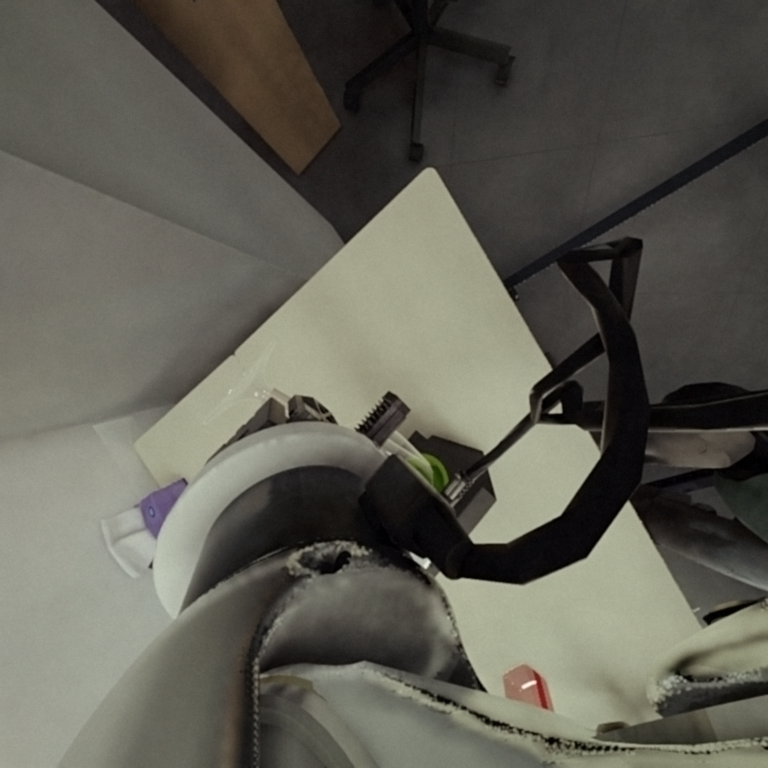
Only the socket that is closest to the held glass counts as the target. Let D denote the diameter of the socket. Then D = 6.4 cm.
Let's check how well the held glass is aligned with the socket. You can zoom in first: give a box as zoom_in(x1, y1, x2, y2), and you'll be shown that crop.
zoom_in(150, 310, 470, 630)
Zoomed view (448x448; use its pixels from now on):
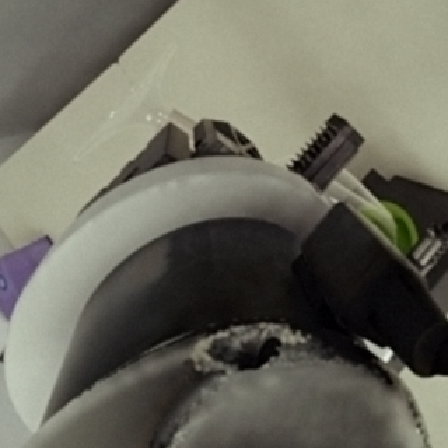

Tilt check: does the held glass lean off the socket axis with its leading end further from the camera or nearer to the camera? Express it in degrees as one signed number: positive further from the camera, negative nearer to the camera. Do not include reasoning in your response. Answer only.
-10

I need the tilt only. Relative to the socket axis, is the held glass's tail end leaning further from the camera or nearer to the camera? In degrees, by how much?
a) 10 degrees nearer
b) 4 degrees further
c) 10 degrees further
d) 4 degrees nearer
c
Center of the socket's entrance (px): (371, 249)
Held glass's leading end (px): (363, 244)
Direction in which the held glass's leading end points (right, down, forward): [0.70, 0.58, 0.41]
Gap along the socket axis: 9 mm
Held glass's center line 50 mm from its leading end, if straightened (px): (321, 216)
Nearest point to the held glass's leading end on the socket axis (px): (364, 244)
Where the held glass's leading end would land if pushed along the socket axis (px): (370, 248)
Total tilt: 10 degrees
